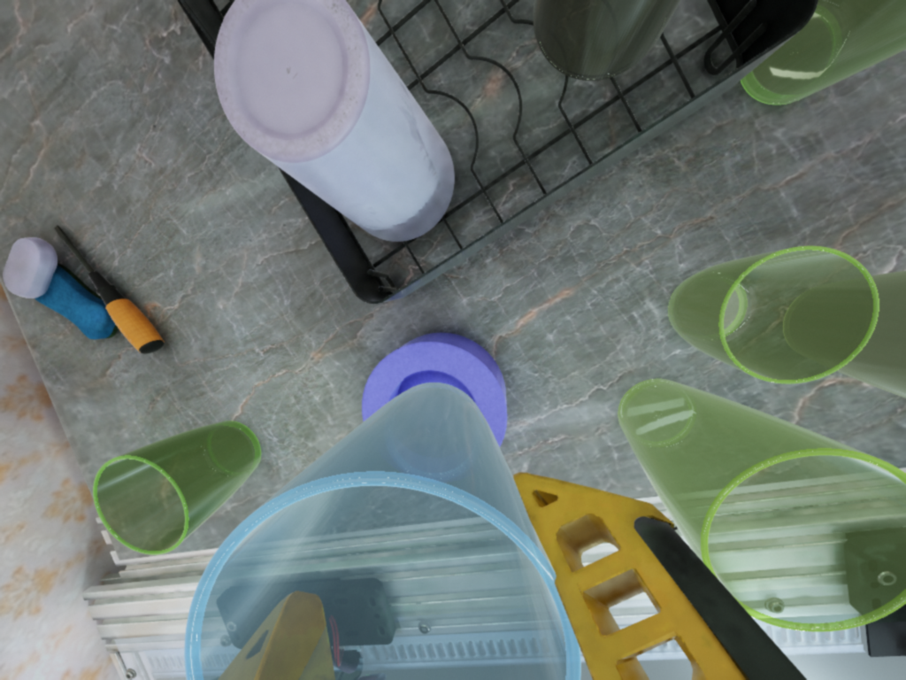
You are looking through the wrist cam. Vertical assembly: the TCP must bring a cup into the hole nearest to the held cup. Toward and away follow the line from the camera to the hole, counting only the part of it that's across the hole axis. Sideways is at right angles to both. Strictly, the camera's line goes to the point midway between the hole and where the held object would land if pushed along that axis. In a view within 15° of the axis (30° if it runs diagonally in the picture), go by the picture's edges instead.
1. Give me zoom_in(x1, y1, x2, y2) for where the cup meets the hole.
zoom_in(130, 150, 660, 680)
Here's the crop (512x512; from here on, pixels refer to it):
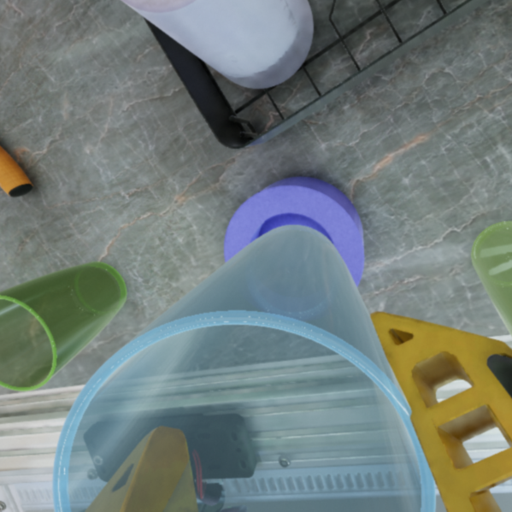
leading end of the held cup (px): (294, 271)
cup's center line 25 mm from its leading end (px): (290, 286)
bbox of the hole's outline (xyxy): [249, 213, 335, 297]
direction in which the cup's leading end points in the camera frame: [0.02, -0.07, 1.00]
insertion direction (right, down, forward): [0.14, -0.17, 0.98]
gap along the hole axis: 38.3 mm
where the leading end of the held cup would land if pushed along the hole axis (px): (304, 250)

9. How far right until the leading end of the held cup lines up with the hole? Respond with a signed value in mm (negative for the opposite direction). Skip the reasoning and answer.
-6.7

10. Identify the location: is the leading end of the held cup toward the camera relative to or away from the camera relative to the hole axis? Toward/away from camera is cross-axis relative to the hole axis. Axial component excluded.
toward

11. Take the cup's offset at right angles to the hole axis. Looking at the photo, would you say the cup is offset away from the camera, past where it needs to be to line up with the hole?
No

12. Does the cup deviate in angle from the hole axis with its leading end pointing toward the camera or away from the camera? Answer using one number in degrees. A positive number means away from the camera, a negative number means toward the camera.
8

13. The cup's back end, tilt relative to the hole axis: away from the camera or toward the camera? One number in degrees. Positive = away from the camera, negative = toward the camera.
-8

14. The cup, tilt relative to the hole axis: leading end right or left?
left

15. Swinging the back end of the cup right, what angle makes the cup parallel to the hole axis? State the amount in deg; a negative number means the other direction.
-4
